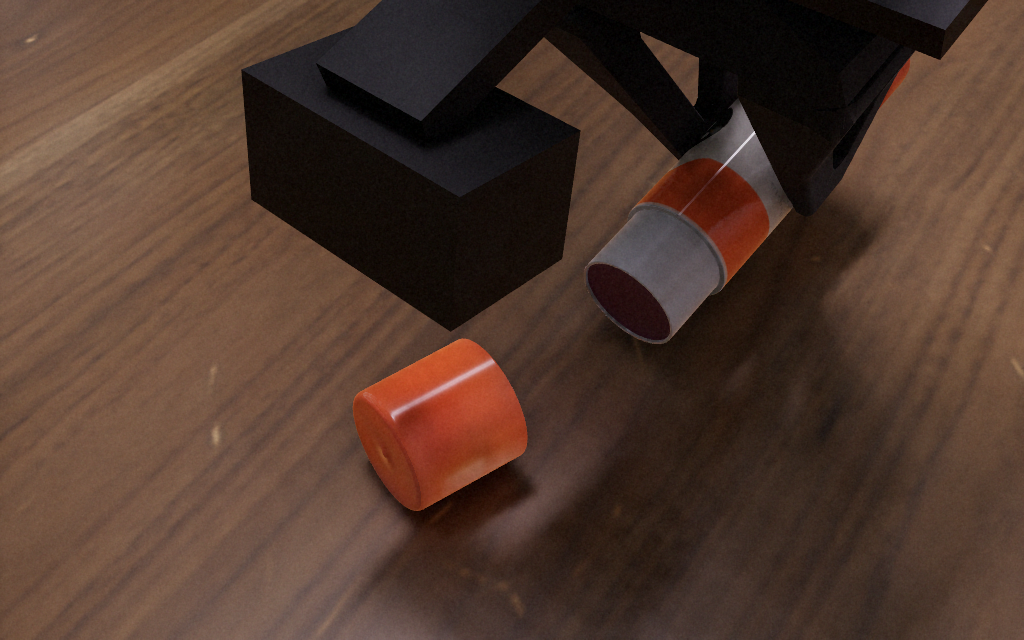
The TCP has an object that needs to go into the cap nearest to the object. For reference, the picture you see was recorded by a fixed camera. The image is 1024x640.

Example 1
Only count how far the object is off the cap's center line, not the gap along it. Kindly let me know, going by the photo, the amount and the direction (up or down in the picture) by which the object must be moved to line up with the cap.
Down, 3.7 mm
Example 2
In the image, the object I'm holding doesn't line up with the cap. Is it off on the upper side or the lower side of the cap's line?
upper
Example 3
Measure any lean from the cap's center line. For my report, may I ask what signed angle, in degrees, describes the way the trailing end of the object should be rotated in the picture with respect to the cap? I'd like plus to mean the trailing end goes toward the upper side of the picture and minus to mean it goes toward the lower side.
-18°
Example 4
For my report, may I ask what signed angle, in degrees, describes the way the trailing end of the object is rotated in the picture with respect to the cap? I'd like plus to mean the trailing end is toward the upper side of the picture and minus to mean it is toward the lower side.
+18°
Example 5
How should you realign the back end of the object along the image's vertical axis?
Tilt it down
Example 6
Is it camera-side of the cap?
Yes.
